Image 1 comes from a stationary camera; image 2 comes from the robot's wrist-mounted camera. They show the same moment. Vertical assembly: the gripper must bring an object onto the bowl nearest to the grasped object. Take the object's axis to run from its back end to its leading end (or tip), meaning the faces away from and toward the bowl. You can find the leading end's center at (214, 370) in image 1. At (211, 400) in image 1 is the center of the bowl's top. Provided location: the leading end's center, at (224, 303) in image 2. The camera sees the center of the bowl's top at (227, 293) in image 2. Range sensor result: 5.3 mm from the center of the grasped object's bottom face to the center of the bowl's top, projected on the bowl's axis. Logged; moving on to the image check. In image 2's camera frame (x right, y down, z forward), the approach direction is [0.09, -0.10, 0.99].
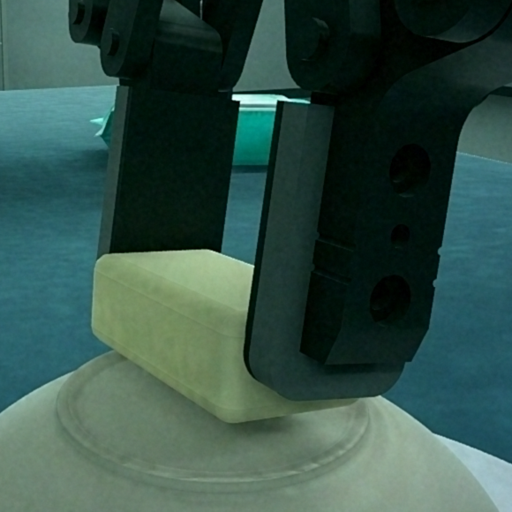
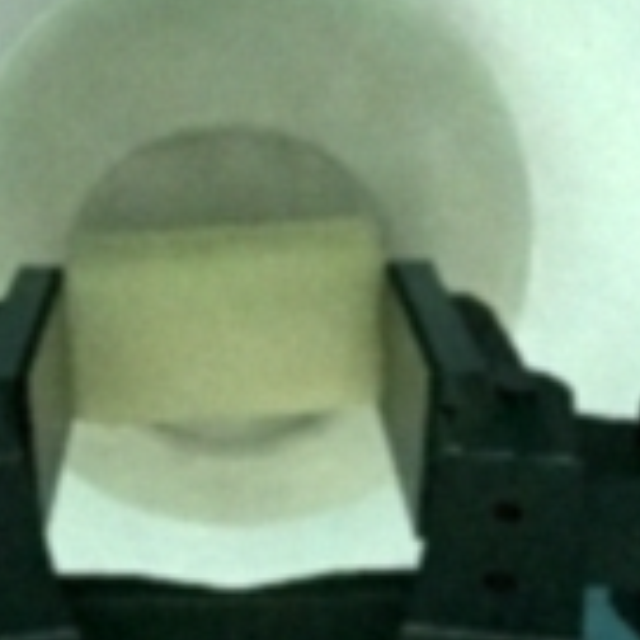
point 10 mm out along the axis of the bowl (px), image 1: (212, 342)
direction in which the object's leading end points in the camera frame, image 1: [-0.06, 0.99, 0.11]
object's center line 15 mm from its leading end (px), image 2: (226, 340)
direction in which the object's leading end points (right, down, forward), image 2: [0.02, -0.20, 0.98]
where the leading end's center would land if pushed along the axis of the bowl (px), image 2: (226, 295)
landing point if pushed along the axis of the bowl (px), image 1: (213, 401)

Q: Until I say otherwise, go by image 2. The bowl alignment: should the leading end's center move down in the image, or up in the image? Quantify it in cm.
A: up, 0.03 cm

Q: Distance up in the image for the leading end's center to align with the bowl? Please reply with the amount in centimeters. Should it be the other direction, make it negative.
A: 0.03

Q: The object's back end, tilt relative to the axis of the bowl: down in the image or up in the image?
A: down

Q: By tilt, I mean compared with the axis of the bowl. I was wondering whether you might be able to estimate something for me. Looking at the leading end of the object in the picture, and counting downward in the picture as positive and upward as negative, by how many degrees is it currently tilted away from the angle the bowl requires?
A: -5°

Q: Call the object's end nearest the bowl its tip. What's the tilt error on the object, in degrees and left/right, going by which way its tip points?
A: 4° left

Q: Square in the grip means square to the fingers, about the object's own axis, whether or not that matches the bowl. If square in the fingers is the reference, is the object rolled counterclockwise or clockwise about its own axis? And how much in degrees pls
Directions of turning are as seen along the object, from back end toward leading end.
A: counterclockwise, 3°

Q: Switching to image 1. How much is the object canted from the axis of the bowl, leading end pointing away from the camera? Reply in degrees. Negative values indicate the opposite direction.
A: -6

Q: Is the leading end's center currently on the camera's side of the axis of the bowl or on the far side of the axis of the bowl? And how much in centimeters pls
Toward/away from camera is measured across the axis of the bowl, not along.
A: camera's side, 0.01 cm
